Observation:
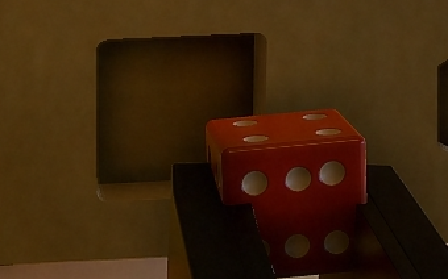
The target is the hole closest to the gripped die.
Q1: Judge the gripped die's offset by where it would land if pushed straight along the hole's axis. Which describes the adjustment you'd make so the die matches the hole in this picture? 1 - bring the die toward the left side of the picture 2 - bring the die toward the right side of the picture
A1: 1
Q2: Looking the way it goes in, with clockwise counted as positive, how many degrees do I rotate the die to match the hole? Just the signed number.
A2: +3
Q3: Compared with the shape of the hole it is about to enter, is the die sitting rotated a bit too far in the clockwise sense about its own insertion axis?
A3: No
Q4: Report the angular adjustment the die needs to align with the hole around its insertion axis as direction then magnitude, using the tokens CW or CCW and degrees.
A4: CW 3
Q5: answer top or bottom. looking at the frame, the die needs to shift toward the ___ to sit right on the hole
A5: top
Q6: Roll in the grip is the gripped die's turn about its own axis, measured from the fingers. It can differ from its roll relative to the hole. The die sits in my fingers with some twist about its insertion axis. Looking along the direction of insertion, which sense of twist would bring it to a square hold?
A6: Clockwise
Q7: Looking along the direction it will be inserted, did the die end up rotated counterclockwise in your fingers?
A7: Yes
